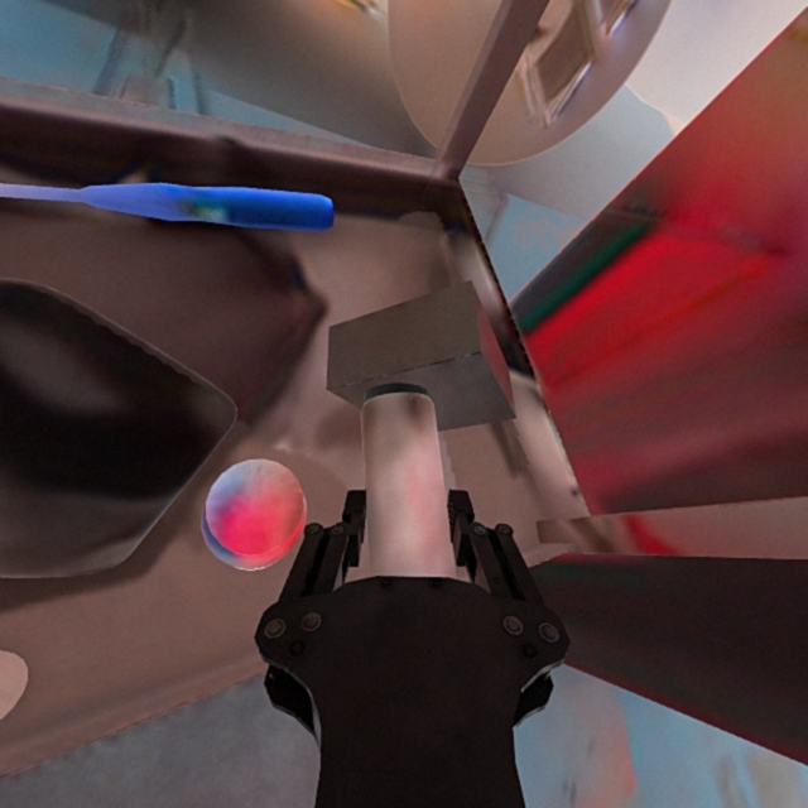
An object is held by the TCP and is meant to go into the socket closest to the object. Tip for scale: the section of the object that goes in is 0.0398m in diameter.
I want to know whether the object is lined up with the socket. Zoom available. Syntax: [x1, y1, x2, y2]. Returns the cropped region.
[210, 320, 570, 680]
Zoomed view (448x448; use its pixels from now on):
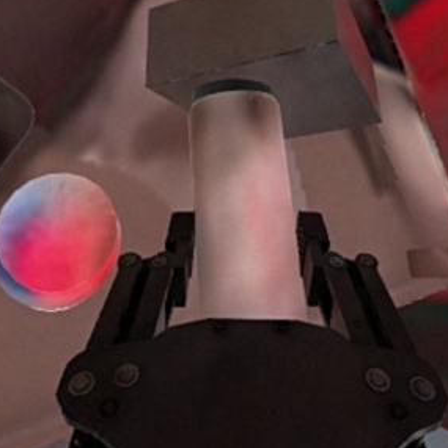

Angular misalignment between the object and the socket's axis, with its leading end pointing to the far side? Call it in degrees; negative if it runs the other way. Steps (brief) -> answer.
If it were straight, the object would be seen about 69° from end-on
It's seen about 73° from end-on
Its back end leans 73 - 69 = 4° to the far side, so its leading end points to the near side
=> -4

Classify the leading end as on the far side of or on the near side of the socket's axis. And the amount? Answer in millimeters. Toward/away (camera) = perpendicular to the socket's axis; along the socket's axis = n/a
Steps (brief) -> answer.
Leading end at (233, 103), socket at (232, 96)
Gap along the axis ≈ 12.9 mm
Pushed straight in, it lands at (232, 76)
Its miss has a component of 19.3 px to the near side
Scale that way ≈ 0.86 px/mm
Offset = 19.3 / 0.86 = 22.4 mm
=> 22.4 mm to the near side

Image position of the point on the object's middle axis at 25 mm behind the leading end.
(238, 161)

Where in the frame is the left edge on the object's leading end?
(190, 107)

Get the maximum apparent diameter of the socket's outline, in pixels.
82

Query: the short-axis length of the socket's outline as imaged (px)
32

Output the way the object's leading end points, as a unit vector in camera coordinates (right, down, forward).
[-0.10, -0.95, 0.28]
